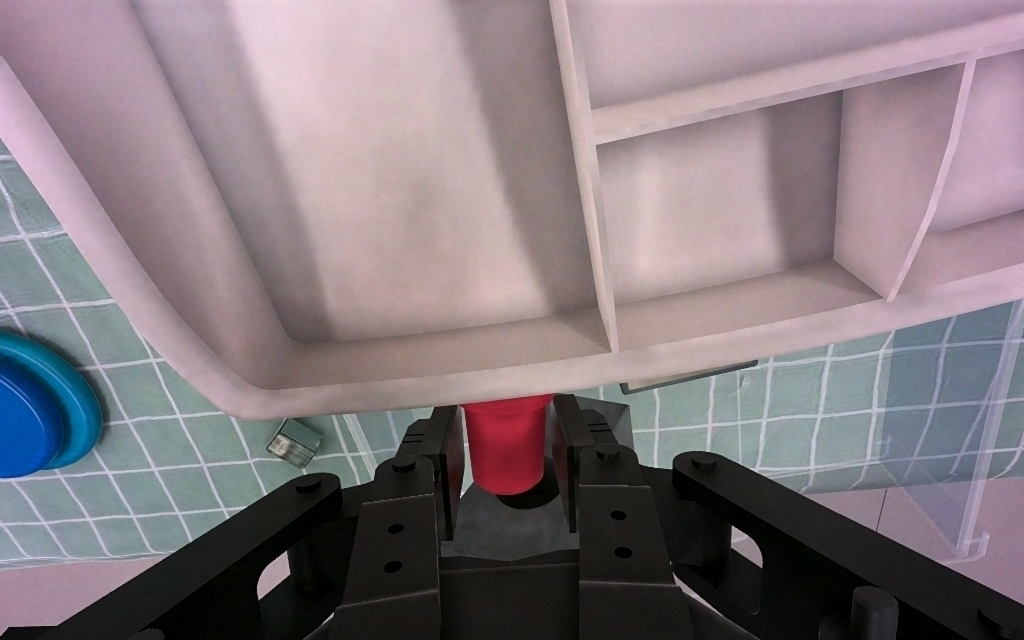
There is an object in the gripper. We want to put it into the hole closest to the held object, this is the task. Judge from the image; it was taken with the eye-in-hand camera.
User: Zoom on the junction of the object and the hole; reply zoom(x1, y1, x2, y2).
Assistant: zoom(360, 300, 690, 630)
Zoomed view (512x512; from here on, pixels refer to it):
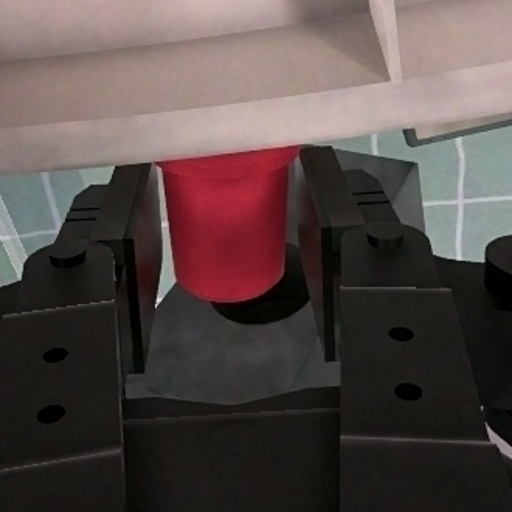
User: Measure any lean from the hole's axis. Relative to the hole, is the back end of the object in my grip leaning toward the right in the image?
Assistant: Yes
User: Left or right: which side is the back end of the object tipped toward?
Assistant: Right
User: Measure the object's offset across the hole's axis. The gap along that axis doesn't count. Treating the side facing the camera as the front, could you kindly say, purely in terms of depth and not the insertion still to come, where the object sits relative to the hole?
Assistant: In front of it
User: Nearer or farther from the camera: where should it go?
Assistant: farther
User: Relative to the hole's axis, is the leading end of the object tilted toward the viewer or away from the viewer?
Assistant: Toward
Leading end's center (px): [229, 278]
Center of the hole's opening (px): [262, 280]
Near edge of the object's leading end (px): [237, 306]
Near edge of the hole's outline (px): [274, 322]
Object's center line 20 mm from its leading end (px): [225, 179]
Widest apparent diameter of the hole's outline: 113 px
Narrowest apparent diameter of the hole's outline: 81 px
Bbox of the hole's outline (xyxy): [207, 241, 319, 324]
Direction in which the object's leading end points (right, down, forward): [0.03, 0.98, 0.21]
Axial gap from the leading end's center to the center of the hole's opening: 0.015 m
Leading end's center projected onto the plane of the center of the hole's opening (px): [244, 335]
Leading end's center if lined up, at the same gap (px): [249, 225]
